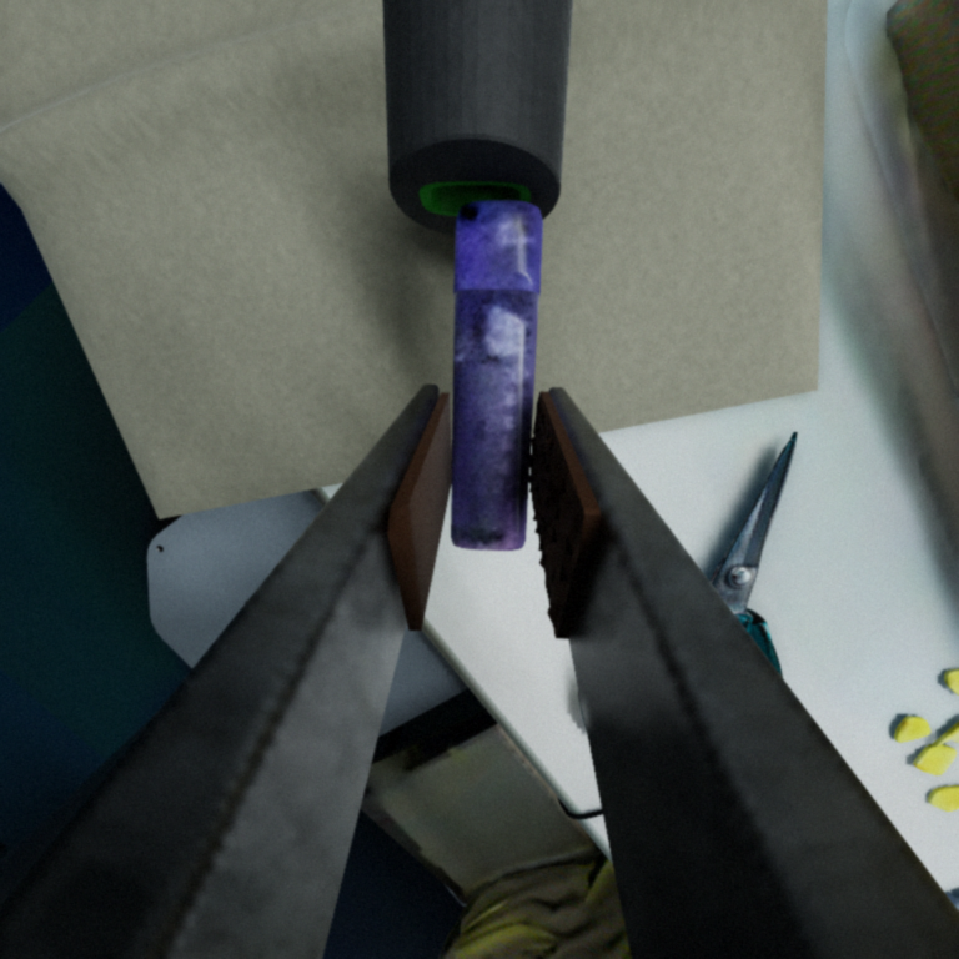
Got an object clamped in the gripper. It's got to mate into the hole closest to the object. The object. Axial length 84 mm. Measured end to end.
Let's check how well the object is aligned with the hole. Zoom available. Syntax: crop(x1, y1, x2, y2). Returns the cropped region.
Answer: crop(240, 80, 730, 570)
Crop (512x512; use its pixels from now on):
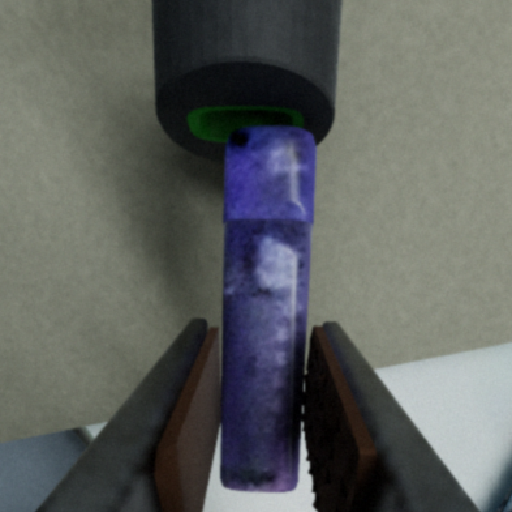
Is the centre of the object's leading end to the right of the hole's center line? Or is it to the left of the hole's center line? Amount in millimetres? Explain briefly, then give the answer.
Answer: Leading end at x=271, y=137, hole at x=245, y=125
Gap along the axis ≈ 3.1 mm
Pushed straight in, it lands at x=271, y=121
Its miss has a component of 25.9 px to the right
Scale that way ≈ 4.36 px/mm
Offset = 25.9 / 4.36 = 5.9 mm
=> Right, 5.9 mm
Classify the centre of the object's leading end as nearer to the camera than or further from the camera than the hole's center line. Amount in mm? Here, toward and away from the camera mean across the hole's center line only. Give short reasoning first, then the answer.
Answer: Leading end at x=271, y=137, hole at x=245, y=125
Gap along the axis ≈ 3.1 mm
Pushed straight in, it lands at x=271, y=121
Its miss has a component of 4.8 px nearer to the camera
Scale that way ≈ 2.54 px/mm
Offset = 4.8 / 2.54 = 1.9 mm
=> Nearer, 1.9 mm
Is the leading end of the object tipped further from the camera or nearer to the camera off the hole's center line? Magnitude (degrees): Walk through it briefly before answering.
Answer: If it were straight, the object would be seen about 65° from end-on
It's seen about 61° from end-on
Its tail end leans 65 - 61 = 4° nearer to the camera, so its leading end points further from the camera
=> Further, 4°
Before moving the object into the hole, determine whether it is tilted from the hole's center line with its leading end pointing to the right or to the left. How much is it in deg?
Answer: 0°
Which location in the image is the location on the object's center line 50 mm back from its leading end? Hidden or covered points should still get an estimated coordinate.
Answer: x=263, y=359
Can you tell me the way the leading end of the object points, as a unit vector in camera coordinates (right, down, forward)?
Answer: [0.03, -0.98, -0.17]
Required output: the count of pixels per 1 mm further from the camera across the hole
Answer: 2.5
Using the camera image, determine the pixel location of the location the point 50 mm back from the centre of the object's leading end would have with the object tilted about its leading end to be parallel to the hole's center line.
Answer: x=264, y=358
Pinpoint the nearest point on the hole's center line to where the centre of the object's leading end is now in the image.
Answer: x=245, y=141
